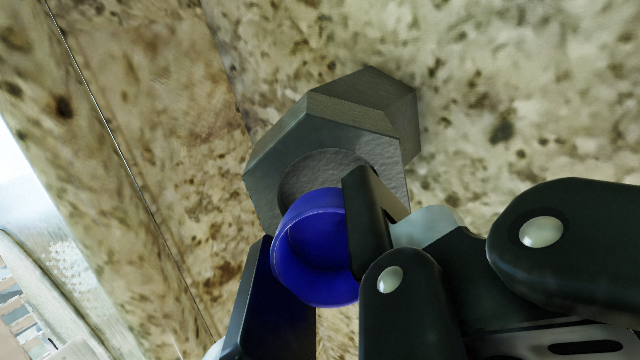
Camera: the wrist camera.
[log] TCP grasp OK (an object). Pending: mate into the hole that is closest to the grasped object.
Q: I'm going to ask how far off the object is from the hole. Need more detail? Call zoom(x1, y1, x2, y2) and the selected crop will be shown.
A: zoom(220, 60, 440, 280)
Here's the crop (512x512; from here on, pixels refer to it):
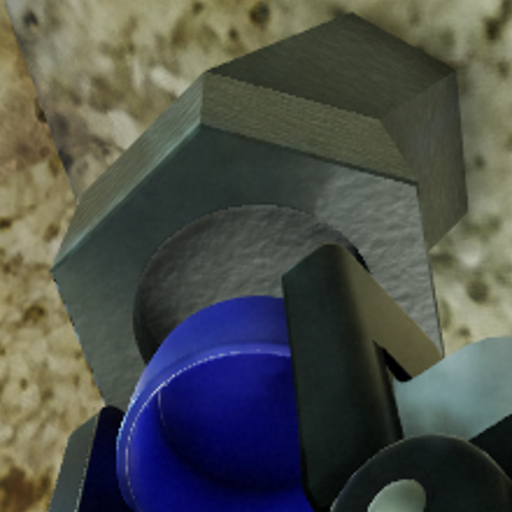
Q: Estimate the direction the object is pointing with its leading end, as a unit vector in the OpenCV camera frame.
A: [0.05, -0.40, 0.92]
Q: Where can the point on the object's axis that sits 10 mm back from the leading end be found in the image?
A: (257, 442)
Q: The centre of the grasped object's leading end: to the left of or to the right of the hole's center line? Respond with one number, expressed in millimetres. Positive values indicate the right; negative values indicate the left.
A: 0
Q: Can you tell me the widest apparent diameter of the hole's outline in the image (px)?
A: 245 px
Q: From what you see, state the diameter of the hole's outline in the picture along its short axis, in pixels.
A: 215 px
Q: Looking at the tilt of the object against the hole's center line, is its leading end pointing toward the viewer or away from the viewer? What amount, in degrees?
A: Away, 4 degrees
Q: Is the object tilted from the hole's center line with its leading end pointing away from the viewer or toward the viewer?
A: Away
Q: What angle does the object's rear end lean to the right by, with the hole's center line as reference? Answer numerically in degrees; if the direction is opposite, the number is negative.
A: -3
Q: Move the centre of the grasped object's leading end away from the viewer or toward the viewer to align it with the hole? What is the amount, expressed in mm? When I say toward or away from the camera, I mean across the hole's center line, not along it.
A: 0 mm
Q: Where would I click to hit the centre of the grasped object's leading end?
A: (259, 395)
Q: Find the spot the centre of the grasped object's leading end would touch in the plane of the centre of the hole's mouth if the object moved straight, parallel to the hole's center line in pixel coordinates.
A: (253, 322)
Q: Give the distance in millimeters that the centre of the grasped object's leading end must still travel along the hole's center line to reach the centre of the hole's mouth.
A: 18 mm
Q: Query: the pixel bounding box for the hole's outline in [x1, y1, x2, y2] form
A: [133, 204, 377, 421]
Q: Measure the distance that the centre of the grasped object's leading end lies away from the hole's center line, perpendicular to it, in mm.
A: 0 mm
